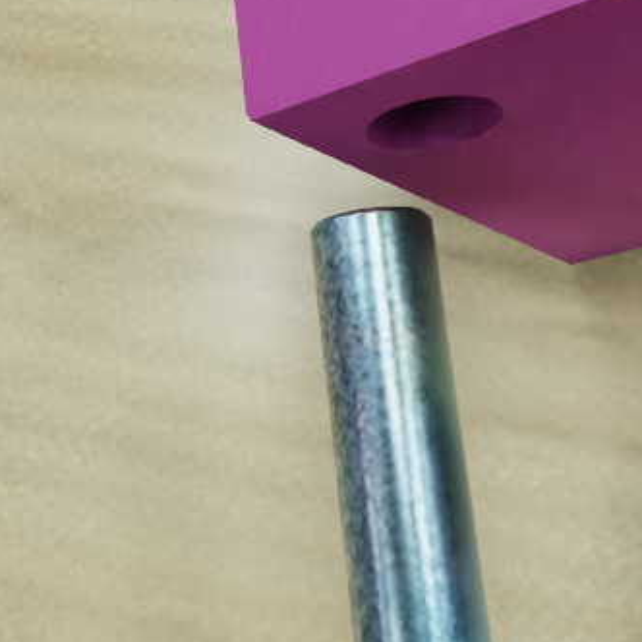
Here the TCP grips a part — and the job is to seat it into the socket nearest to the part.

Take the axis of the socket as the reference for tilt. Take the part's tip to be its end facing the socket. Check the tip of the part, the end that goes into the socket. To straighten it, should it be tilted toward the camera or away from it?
Away from it
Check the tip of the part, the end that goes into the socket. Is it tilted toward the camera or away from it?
Toward the camera
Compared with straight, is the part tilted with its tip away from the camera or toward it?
It's tilted with its tip toward the camera.
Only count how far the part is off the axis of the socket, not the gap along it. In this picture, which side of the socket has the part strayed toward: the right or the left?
It has strayed toward the left.
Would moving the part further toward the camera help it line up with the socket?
Yes
